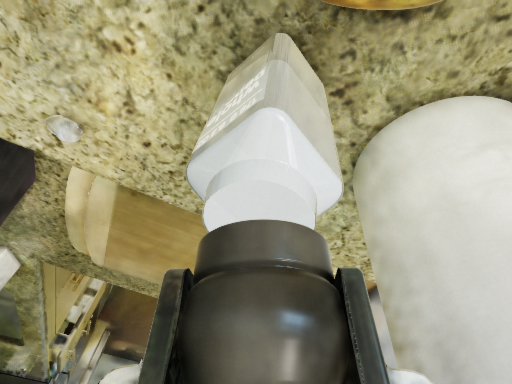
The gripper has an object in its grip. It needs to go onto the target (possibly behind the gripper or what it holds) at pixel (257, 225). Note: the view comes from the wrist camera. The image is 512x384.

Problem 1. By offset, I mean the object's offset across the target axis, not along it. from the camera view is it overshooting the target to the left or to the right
to the right
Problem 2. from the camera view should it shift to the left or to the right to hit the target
to the left
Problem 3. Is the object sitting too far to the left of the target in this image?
No
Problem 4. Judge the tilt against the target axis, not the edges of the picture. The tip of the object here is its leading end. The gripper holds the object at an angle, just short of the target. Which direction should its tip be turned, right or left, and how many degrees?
Right, 5.8 degrees
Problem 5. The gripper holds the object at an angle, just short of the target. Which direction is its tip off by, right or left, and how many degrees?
Left, 5.8 degrees
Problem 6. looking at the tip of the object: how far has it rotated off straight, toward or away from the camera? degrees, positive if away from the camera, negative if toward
-12.2°
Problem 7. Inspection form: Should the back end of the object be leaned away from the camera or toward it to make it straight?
The back end should be leaned 12.2° toward the camera.
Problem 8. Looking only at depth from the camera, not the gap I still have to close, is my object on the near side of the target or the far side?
It's on the far side.
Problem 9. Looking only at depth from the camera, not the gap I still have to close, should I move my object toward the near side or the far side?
Toward the near side.
